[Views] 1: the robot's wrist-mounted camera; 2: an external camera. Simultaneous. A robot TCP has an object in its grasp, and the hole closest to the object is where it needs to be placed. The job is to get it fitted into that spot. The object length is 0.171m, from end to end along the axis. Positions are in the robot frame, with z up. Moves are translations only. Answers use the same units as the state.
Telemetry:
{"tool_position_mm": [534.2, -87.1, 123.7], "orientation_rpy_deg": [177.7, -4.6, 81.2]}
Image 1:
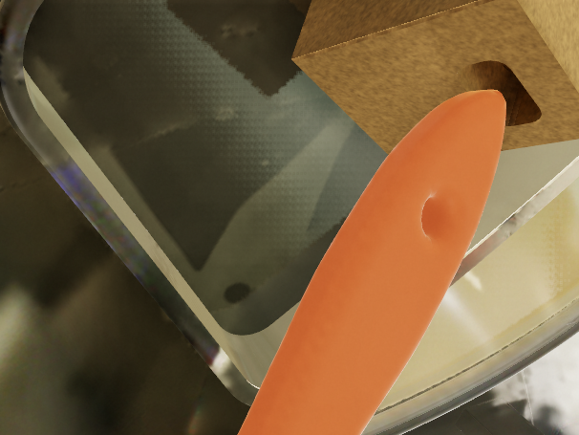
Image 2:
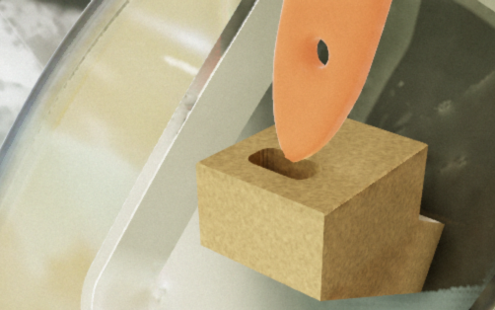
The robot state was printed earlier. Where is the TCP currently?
[534.2, -87.1, 123.7]
